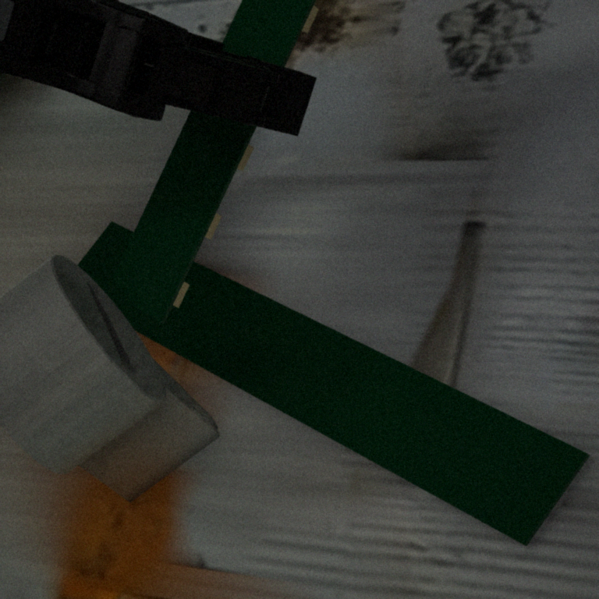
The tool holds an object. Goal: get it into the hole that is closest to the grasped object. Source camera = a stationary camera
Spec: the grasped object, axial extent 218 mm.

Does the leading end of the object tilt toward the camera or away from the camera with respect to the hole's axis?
Toward
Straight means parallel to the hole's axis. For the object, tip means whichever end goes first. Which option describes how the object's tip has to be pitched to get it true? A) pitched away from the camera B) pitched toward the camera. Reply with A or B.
A
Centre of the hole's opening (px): (110, 327)
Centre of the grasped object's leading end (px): (137, 307)
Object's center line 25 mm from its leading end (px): (173, 231)
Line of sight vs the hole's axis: 78 degrees
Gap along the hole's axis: 10 mm
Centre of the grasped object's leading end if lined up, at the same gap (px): (136, 307)
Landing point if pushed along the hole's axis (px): (111, 327)
